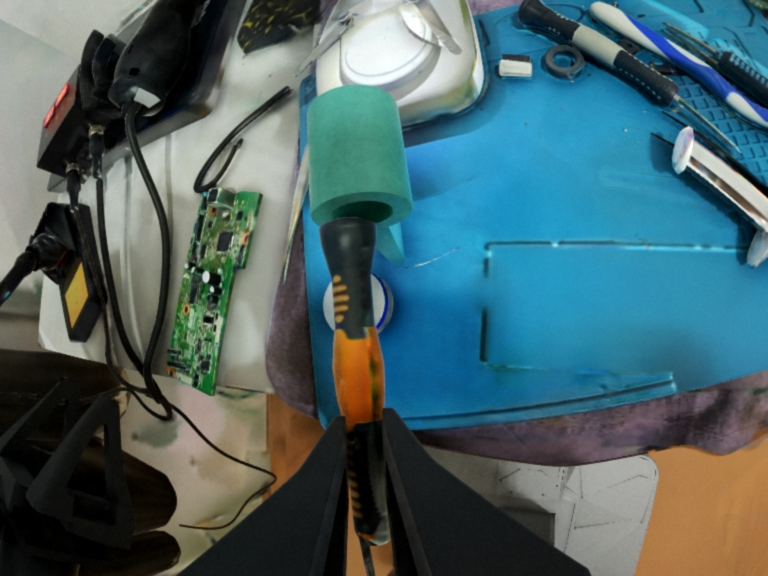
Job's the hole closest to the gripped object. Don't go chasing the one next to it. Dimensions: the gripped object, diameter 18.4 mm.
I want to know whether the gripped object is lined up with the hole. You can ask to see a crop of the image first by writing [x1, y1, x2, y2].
[180, 160, 460, 440]
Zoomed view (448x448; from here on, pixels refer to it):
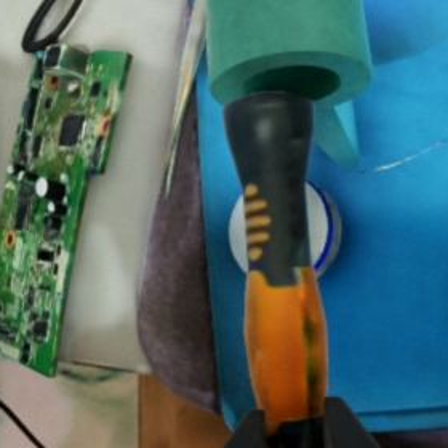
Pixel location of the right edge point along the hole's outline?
(341, 82)
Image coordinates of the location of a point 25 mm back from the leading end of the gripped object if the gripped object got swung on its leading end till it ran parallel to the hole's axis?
(278, 224)
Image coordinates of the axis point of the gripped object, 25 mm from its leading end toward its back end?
(276, 225)
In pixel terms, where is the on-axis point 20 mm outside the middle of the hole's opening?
(300, 179)
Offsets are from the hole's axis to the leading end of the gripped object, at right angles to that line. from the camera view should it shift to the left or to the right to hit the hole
to the right
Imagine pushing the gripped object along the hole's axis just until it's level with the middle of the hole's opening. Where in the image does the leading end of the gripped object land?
(265, 78)
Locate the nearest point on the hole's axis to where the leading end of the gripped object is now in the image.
(293, 107)
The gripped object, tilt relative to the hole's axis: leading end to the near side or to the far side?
near side
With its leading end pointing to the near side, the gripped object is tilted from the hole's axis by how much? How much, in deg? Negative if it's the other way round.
2.9
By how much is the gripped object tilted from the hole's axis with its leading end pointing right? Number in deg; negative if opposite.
1.0
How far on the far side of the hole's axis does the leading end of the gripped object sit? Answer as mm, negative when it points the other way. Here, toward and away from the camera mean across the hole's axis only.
-5.5
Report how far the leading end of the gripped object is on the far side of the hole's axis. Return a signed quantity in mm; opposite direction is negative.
-5.5
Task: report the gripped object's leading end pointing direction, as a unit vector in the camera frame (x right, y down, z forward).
[-0.09, -0.98, 0.16]
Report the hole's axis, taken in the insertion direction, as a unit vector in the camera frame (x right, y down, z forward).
[-0.11, -0.97, 0.21]
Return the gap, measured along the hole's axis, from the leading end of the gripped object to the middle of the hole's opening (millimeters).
4.6
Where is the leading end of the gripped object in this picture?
(267, 99)
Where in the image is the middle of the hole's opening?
(291, 86)
